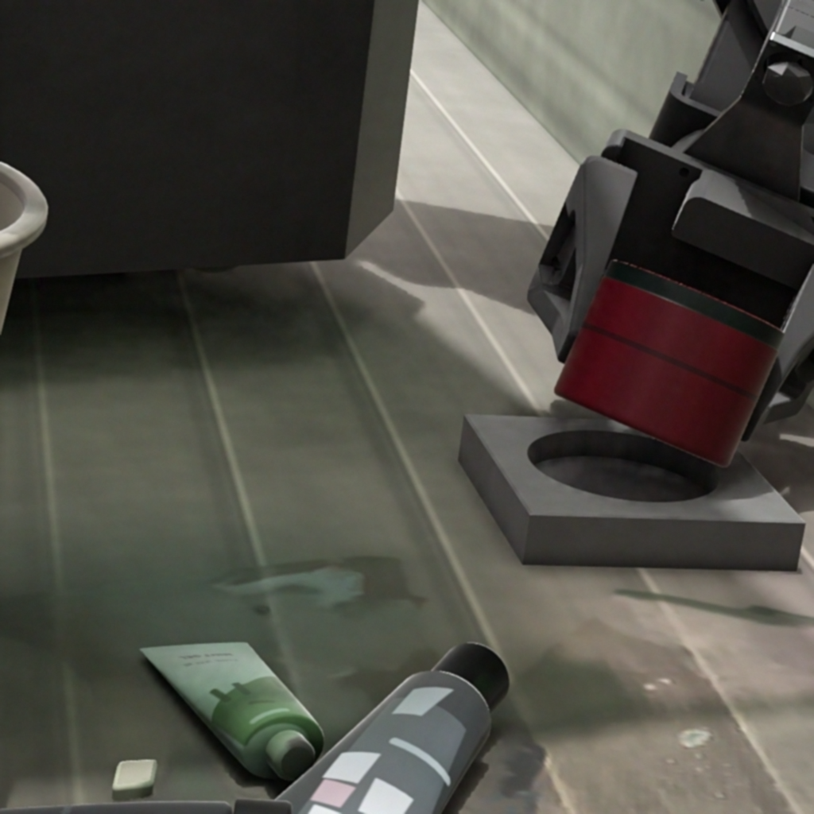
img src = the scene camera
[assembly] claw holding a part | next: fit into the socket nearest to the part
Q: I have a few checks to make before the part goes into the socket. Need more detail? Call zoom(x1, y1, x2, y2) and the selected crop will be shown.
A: zoom(410, 260, 790, 640)
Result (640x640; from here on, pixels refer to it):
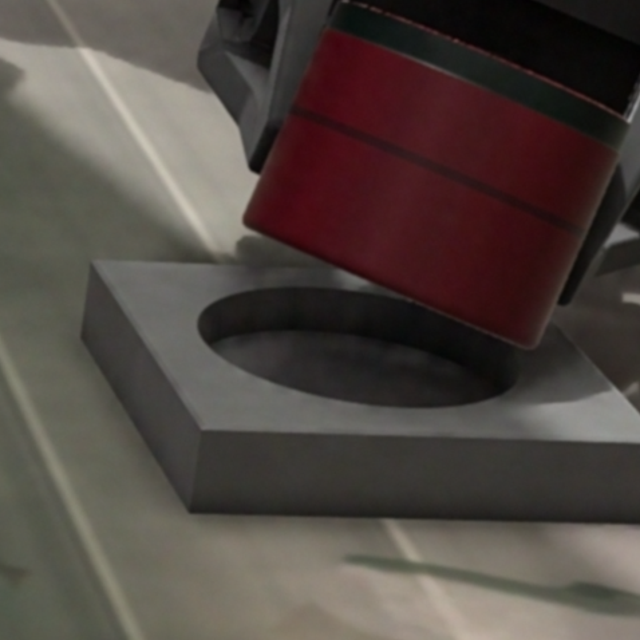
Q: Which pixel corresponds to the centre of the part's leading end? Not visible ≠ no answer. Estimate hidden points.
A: (385, 288)
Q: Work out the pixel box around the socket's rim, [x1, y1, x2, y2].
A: [196, 286, 519, 408]
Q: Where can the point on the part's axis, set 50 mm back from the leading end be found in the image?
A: (483, 65)
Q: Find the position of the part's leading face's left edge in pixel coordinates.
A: (239, 224)
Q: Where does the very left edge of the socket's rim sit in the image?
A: (197, 319)
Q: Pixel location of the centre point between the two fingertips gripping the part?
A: (417, 215)
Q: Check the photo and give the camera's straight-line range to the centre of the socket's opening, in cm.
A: 82.5 cm
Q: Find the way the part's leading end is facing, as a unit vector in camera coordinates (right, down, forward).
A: [-0.40, 0.92, 0.04]
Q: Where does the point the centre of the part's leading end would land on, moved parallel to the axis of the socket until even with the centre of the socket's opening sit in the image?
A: (375, 350)
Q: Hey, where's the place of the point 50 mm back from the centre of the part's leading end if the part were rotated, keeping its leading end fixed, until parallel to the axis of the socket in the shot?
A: (423, 57)
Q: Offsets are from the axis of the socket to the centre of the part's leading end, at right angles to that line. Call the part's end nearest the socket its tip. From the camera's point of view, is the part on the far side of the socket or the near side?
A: The near side
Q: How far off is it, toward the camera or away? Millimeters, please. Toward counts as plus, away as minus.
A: +1.4 mm
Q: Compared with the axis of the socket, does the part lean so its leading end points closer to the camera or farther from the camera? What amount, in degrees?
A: closer, 19 deg
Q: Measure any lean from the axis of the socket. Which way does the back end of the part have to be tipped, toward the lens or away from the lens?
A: Toward the lens
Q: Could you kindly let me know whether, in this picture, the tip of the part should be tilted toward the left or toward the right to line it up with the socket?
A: The tip should be tilted toward the right.
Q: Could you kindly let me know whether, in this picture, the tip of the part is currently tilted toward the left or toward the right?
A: The tip is tilted toward the left.
